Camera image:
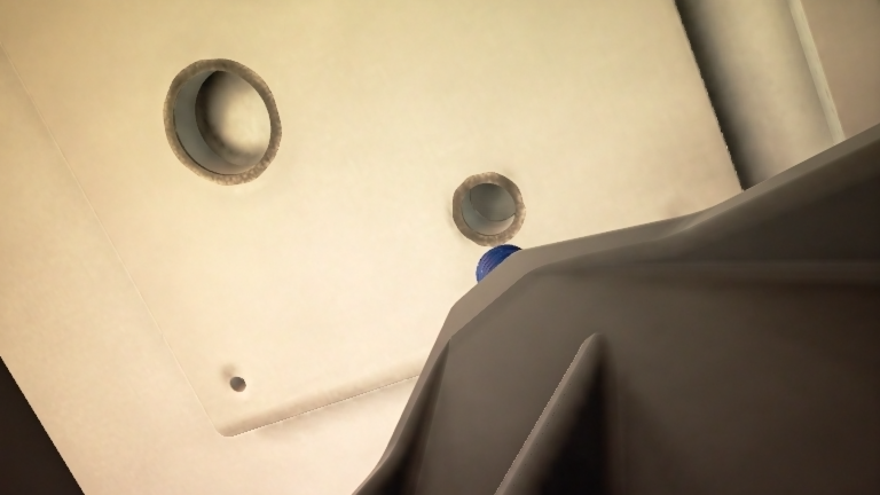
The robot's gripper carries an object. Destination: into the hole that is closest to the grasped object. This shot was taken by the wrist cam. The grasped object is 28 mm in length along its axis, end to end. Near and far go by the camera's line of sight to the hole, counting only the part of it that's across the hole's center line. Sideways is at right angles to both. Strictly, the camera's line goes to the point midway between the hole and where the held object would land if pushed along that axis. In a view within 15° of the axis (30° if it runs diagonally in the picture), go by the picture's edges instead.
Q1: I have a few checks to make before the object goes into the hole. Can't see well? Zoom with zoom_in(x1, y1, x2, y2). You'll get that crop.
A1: zoom_in(380, 120, 620, 360)
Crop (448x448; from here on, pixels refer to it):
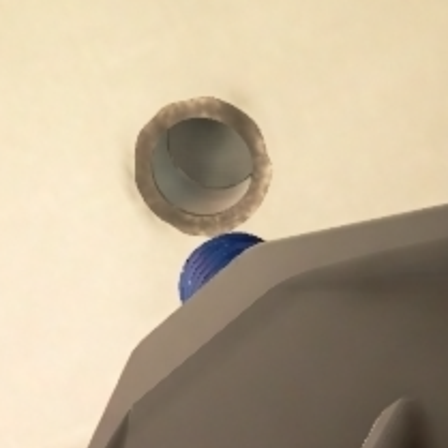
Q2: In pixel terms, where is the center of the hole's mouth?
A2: (201, 167)
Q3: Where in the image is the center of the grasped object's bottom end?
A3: (231, 281)
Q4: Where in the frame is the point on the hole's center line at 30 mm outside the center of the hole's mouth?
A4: (142, 281)
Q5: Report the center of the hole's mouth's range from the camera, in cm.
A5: 13.4 cm
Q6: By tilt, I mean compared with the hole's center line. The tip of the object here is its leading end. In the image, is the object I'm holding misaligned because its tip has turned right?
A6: No
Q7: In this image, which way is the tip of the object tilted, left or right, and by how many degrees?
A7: Left, 17 degrees
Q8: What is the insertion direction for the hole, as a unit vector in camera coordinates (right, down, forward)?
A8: [0.20, -0.32, 0.93]
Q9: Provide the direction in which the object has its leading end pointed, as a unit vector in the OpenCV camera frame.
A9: [-0.12, -0.29, 0.95]
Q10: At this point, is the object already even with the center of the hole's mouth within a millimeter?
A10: No
